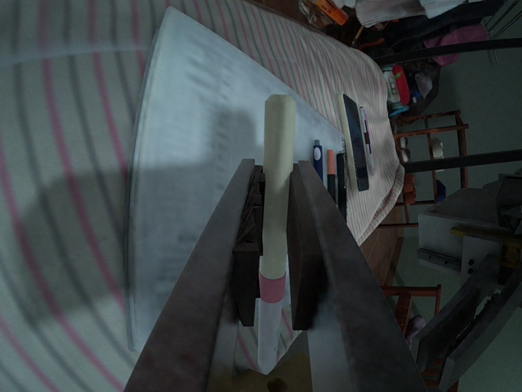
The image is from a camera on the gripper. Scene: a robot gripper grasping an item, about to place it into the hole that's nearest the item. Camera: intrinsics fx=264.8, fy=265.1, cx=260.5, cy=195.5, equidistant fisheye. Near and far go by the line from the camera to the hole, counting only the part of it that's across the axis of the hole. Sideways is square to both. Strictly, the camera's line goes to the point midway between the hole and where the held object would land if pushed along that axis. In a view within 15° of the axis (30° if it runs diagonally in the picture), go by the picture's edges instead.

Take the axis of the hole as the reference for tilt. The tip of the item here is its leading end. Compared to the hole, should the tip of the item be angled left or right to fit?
Left.

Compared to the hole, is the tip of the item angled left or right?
Right.

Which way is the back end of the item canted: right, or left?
It's canted left.

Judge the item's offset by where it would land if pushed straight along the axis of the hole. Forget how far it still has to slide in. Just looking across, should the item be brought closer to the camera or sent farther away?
closer

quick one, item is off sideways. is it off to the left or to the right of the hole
to the left

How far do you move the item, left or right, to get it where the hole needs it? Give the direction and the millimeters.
9.3 mm right
